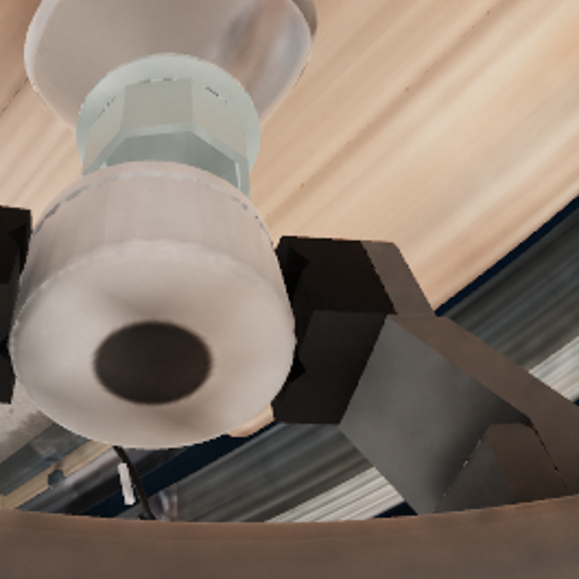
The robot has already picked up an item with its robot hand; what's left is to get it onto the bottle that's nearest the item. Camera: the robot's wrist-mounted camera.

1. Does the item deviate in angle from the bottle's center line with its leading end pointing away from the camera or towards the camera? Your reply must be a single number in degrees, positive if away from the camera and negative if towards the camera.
6
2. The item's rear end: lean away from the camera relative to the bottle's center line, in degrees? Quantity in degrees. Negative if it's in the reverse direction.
-6
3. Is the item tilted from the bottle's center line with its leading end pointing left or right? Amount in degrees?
2° left
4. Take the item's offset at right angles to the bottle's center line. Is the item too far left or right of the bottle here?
left
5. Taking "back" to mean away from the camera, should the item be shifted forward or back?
back
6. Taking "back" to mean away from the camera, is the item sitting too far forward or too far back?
too far forward
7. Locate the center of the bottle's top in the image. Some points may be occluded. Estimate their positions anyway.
(167, 197)
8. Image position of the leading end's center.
(150, 268)
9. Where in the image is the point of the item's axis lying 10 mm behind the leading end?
(151, 320)
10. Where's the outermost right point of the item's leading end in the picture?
(272, 268)
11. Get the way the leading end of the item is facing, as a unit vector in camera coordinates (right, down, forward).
[-0.05, -0.49, 0.87]
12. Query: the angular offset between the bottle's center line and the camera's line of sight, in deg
36
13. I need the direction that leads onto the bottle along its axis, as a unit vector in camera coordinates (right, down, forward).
[-0.02, -0.57, 0.82]
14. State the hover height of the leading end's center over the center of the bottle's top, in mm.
16.3
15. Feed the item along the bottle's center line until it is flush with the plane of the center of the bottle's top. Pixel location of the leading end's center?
(153, 193)
